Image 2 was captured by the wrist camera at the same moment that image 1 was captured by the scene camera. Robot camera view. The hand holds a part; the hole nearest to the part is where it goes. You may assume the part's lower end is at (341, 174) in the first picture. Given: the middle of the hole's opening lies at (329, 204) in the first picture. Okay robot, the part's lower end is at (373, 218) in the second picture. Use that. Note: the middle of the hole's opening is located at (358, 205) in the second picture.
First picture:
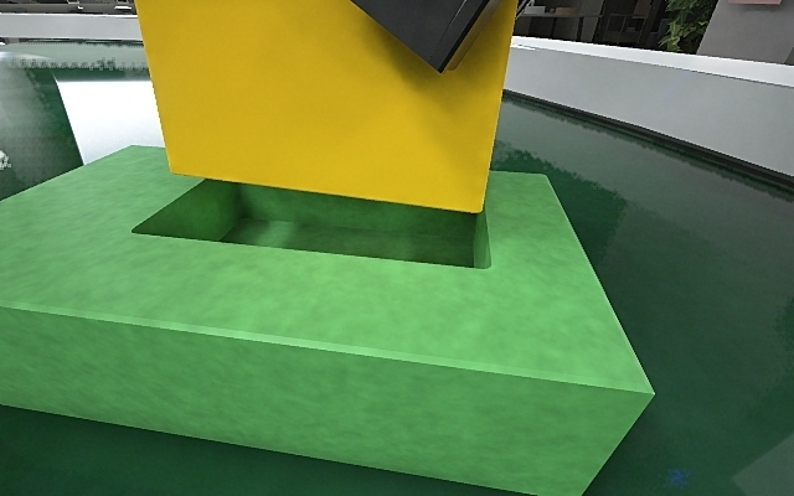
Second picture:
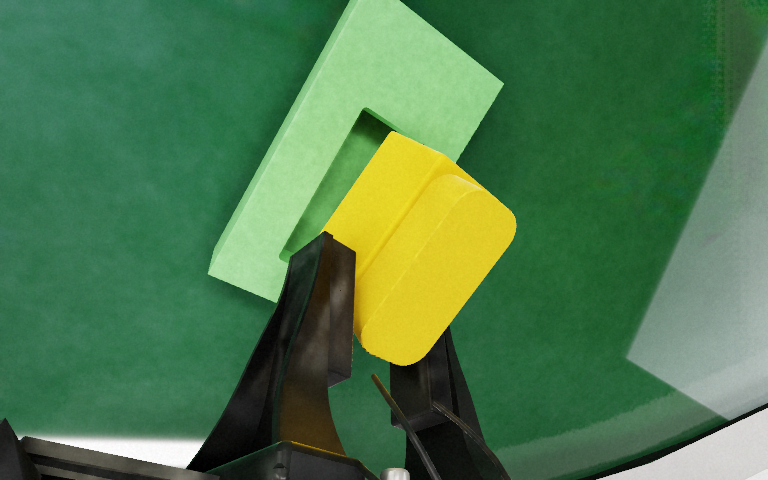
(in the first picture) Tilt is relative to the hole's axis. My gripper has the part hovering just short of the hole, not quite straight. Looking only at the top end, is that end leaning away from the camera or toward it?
Away from the camera.
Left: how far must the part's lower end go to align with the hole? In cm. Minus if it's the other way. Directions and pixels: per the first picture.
0.32
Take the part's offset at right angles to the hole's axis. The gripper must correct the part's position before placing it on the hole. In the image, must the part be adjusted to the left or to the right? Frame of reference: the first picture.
To the left
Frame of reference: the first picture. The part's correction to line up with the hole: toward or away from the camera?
Toward
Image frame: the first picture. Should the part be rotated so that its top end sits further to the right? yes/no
no
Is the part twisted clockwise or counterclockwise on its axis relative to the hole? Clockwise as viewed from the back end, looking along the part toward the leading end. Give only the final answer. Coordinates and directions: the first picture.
clockwise
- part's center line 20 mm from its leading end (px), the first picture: (340, 77)
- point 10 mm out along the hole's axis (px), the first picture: (324, 160)
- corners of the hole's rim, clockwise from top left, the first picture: (126, 232), (228, 163), (482, 182), (492, 270)
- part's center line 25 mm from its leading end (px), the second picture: (399, 243)
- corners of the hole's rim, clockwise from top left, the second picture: (364, 105), (438, 154), (353, 293), (277, 258)
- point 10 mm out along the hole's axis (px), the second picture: (364, 211)
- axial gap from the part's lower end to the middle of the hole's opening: 0.44 cm
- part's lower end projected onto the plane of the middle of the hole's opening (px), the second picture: (370, 215)
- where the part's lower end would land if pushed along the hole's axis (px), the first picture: (342, 191)
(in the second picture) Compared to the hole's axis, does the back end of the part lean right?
yes
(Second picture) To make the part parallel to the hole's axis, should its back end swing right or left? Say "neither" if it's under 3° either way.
left
